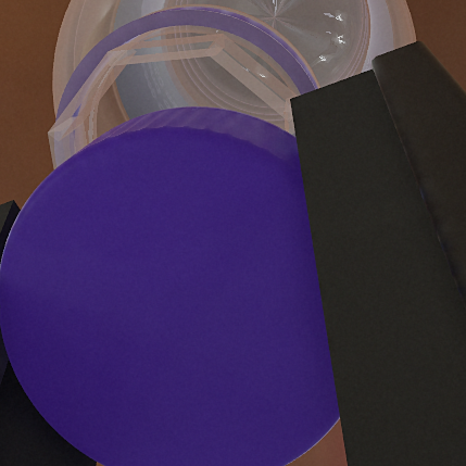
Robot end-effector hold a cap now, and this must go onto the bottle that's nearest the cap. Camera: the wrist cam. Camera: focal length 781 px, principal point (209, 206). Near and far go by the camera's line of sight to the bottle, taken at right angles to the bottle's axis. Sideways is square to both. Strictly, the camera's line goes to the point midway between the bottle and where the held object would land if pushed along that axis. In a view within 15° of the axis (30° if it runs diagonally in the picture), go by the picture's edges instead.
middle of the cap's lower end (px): (199, 276)
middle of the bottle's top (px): (176, 173)
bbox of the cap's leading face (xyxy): [37, 107, 372, 431]
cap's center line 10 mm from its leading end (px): (179, 314)
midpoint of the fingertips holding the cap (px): (192, 244)
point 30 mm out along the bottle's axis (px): (101, 292)
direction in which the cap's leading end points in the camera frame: [0.16, -0.23, 0.96]

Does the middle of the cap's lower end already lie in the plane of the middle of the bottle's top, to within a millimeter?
no
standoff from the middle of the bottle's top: 6.5 mm
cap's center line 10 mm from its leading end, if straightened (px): (183, 322)

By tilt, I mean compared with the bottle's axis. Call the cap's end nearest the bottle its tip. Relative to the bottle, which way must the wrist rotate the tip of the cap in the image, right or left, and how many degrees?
Left, 4 degrees

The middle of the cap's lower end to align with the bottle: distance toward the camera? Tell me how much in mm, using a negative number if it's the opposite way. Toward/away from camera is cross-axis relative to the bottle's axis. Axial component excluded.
6.3

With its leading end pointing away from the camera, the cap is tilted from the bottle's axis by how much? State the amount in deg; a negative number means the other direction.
3

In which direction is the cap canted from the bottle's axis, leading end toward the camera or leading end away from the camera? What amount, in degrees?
away, 3 degrees
